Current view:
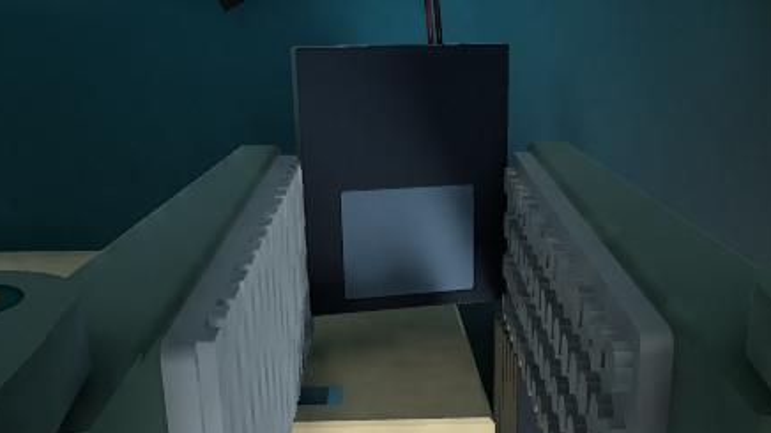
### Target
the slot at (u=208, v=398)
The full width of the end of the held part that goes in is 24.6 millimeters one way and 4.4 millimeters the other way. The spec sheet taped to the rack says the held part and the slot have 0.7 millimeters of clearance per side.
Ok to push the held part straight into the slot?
Not yet. Turn the held part 12 deg clockwise, as seen from its back end. Shift the held part 23 mm to the left and 15 mm nearer to the camera. Then push it straight in.
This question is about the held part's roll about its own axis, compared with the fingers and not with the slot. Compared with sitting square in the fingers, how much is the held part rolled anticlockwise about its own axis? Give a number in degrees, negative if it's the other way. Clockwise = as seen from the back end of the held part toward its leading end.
13
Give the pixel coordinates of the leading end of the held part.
[406, 303]
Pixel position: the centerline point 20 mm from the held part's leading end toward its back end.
[402, 138]
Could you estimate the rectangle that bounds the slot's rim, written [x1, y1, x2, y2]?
[79, 386, 329, 410]
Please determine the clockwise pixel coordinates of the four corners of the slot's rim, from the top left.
[94, 391], [329, 386], [327, 404], [79, 410]
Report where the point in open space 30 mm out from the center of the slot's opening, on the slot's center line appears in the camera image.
[186, 115]
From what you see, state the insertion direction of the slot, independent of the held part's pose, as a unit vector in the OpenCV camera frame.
[0.00, 0.95, 0.32]
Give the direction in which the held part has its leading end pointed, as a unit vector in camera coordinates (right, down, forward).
[0.01, 0.94, 0.34]
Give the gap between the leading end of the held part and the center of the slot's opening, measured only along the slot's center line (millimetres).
6
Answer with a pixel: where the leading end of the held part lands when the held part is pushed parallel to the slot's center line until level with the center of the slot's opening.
[407, 351]
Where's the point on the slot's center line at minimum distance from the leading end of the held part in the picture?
[204, 343]
